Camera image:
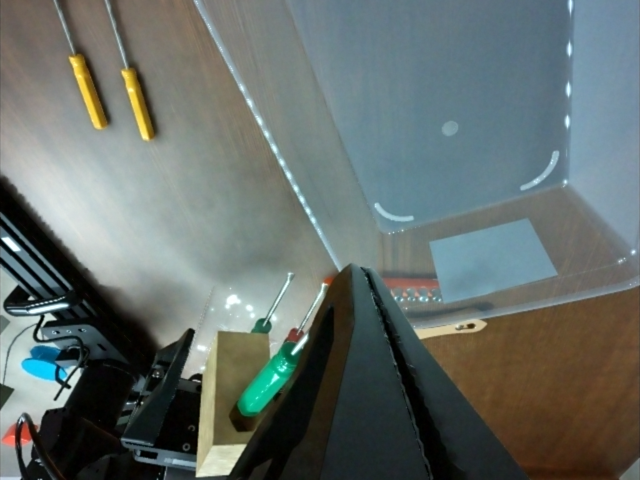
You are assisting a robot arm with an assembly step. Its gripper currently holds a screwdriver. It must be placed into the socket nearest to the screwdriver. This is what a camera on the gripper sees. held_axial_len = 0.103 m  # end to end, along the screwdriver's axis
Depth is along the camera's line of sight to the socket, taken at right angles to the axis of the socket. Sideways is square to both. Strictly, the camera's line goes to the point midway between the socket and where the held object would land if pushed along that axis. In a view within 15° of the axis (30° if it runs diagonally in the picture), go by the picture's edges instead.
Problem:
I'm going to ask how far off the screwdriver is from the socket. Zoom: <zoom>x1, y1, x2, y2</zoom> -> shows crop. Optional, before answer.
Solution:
<zoom>210, 360, 310, 460</zoom>
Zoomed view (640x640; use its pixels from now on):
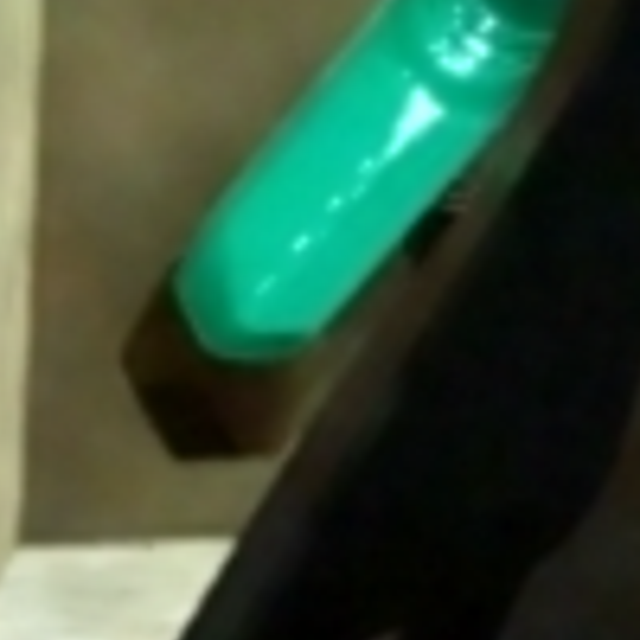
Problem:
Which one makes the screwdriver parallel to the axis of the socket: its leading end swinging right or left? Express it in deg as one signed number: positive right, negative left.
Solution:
5
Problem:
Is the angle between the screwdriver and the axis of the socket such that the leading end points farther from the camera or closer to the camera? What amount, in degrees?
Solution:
Closer, 4°
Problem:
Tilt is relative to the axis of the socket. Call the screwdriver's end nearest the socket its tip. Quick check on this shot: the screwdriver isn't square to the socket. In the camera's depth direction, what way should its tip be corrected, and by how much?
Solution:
Away from the camera, 4°
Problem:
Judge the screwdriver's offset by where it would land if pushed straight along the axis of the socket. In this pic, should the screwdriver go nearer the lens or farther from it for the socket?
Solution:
Nearer
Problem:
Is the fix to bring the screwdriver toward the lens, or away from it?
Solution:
Toward the lens, 2.7 mm.
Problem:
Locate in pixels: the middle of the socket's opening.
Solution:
(226, 355)
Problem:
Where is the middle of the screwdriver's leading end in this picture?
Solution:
(240, 298)
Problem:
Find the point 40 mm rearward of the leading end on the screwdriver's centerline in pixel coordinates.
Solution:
(455, 43)
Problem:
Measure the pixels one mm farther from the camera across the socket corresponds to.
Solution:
13.8
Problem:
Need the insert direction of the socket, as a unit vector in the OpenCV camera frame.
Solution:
[-0.36, 0.68, 0.64]
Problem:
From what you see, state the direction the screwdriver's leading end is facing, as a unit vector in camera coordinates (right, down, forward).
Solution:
[-0.46, 0.67, 0.58]
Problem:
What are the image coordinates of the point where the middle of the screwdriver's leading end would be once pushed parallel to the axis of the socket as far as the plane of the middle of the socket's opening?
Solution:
(230, 314)
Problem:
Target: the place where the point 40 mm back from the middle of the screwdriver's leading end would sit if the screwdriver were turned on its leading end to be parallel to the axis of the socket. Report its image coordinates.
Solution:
(388, 49)
